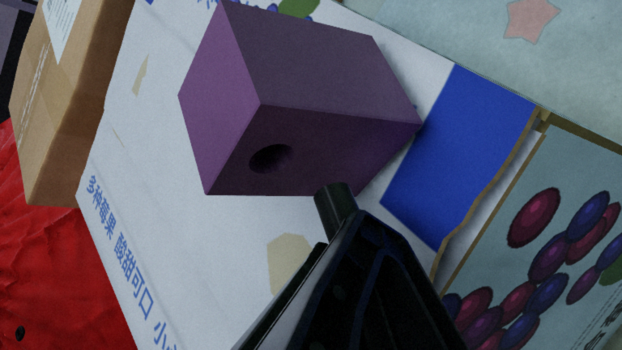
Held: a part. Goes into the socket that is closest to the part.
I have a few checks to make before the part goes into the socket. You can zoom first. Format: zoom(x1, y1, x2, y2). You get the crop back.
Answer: zoom(210, 80, 400, 270)
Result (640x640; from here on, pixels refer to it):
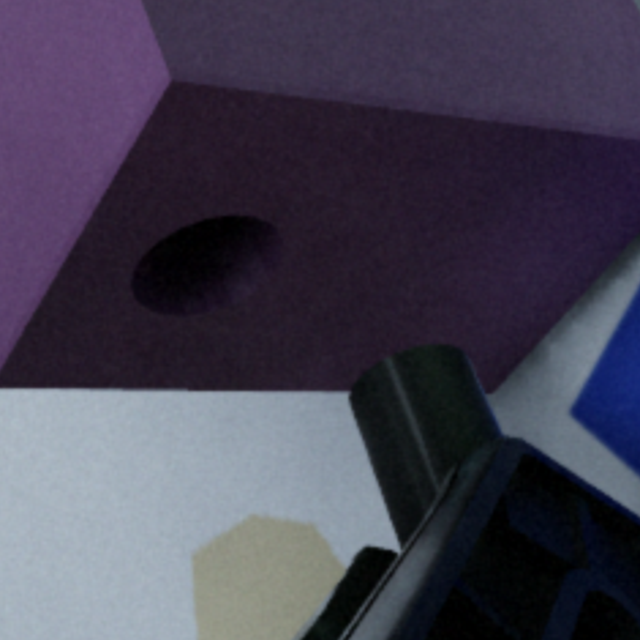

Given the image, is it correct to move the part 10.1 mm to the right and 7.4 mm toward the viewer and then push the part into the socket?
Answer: Not yet. That move goes the wrong way. Move the part 10.1 mm to the left and 7.4 mm toward the viewer. Then guide it straight in.
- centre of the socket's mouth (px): [208, 267]
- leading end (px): [409, 381]
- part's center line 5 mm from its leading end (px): [432, 440]
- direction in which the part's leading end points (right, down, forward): [-0.31, -0.80, 0.51]
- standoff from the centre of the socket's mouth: 10.3 mm
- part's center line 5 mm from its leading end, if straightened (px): [434, 440]
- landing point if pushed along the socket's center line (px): [360, 267]
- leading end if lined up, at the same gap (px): [253, 387]
